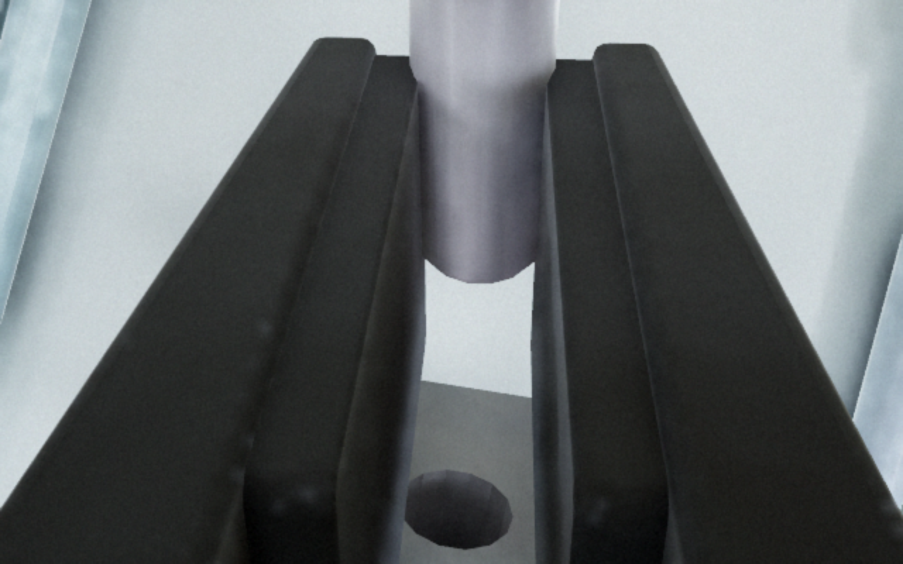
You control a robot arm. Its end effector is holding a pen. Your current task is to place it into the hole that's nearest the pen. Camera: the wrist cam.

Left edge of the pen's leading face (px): (418, 247)

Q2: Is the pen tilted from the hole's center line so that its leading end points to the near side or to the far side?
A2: Far side

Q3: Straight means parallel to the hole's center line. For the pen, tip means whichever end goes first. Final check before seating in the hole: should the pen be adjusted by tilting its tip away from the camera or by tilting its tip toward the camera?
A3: It should be adjusted by tilting its tip 10° toward the camera.

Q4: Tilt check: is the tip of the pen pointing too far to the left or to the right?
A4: right

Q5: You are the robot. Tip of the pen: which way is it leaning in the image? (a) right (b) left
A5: a
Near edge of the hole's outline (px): (448, 547)

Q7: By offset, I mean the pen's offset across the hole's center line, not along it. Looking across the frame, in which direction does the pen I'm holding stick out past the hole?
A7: To the left.
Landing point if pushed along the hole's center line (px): (423, 557)
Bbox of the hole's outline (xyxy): [398, 469, 513, 549]

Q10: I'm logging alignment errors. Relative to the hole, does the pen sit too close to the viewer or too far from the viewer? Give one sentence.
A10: It sits too close to the viewer.
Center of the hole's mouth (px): (455, 507)
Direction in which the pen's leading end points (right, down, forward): [0.01, 0.78, 0.62]
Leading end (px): (480, 252)
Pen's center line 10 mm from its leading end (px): (481, 128)
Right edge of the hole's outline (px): (512, 519)
